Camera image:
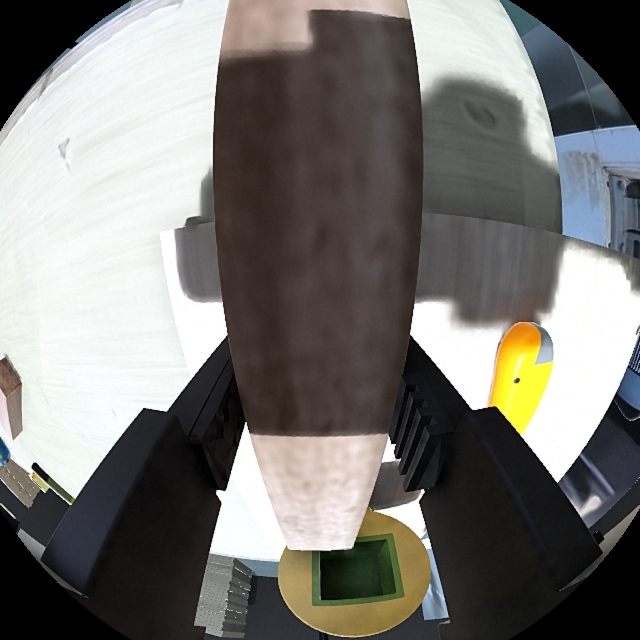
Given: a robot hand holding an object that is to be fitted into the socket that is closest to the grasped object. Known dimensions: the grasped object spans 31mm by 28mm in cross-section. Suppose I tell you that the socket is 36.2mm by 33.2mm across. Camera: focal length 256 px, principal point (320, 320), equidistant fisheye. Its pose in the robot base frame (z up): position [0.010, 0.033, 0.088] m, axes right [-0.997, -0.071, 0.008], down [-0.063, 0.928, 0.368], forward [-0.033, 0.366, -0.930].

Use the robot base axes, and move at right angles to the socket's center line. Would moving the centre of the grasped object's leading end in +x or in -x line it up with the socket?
-x
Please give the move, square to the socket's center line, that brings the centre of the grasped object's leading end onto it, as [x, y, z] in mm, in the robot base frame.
[-17.3, -1.5, 23.8]
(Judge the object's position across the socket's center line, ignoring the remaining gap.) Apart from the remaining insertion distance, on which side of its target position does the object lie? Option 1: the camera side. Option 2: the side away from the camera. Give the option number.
2
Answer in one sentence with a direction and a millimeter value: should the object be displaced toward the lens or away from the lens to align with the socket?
It should be displaced 20.7 mm toward the lens.
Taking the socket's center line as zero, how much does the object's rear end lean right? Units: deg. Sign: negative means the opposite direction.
1
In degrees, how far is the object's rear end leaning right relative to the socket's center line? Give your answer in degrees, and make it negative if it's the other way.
1
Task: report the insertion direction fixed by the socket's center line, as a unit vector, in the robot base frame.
[-0.09, 1.00, 0.00]
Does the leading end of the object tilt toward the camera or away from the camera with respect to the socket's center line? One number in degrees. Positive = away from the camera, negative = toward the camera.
2
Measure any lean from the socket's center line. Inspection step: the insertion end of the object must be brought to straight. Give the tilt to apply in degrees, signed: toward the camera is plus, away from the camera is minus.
2°
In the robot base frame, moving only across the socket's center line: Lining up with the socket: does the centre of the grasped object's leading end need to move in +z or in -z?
+z
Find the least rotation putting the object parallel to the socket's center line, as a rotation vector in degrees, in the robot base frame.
[2, 0, 1]
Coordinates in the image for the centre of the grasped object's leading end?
(319, 526)
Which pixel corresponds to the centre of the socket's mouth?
(356, 569)
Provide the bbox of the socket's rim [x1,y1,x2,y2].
[318, 538, 396, 600]
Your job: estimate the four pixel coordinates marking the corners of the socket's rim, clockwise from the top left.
(318, 544), (387, 538), (396, 592), (319, 600)
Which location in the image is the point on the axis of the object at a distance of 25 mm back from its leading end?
(319, 508)
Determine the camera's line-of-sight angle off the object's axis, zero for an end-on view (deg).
20
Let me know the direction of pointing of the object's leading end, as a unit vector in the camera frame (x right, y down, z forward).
[0.00, 0.92, 0.40]
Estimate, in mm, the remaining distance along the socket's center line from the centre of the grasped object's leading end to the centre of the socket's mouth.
Hard to tell from nearly end-on: roughly 4 to 19 mm. A side view would settle it.
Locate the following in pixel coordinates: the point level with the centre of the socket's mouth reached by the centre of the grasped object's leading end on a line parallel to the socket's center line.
(320, 532)
